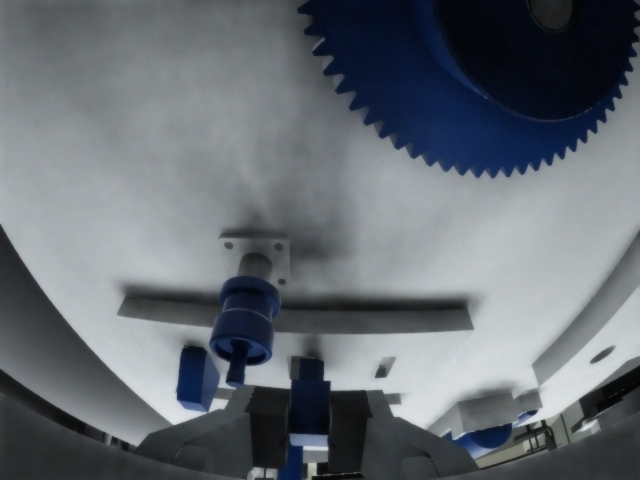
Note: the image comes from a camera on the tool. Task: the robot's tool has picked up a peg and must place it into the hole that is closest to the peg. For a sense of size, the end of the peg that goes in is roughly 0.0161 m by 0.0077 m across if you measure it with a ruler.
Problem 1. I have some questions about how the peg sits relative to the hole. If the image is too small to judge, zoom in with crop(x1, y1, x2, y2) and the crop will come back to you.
crop(220, 310, 370, 460)
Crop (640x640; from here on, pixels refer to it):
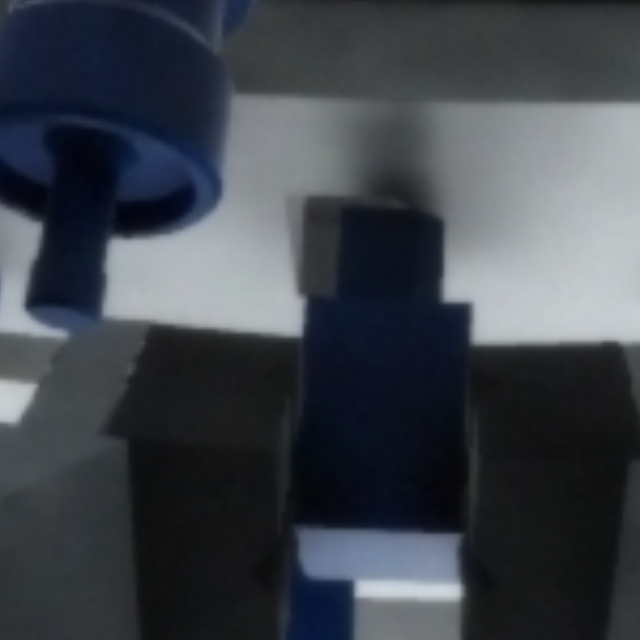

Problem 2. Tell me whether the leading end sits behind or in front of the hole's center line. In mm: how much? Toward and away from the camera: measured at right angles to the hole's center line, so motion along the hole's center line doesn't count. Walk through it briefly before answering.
Leading end at (393, 250), hole at (355, 253)
Gap along the axis ≈ 1.1 mm
Pushed straight in, it lands at (393, 238)
Its miss has a component of 16.3 px toward the viewer
Scale that way ≈ 5.25 px/mm
Offset = 16.3 / 5.25 = 3.1 mm
Answer: 3.1 mm in front

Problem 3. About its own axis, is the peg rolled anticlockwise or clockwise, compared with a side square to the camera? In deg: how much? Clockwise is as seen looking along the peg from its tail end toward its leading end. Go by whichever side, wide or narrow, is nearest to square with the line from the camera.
1° anticlockwise

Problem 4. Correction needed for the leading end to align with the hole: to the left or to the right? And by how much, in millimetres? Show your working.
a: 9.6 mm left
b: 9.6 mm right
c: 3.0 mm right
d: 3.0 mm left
Leading end at (393, 250), hole at (355, 253)
Gap along the axis ≈ 1.1 mm
Pushed straight in, it lands at (393, 238)
Its miss has a component of 37.5 px to the right
Scale that way ≈ 12.4 px/mm
Offset = 37.5 / 12.4 = 3.0 mm
Answer: d

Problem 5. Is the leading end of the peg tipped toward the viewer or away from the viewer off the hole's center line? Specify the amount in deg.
2° toward

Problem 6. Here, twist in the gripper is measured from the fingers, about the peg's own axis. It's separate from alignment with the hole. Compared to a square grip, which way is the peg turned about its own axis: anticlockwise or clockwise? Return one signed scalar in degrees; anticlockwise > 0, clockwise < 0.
0

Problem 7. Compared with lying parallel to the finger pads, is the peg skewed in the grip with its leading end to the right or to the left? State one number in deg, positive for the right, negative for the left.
0

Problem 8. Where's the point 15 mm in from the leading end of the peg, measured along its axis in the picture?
(385, 427)

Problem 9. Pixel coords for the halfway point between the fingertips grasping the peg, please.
(384, 417)

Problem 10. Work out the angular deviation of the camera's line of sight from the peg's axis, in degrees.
66

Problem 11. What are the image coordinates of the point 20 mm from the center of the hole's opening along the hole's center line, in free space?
(345, 483)

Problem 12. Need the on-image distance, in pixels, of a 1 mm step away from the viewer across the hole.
5.1

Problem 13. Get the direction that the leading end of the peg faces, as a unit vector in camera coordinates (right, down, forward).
[0.03, -0.67, 0.74]
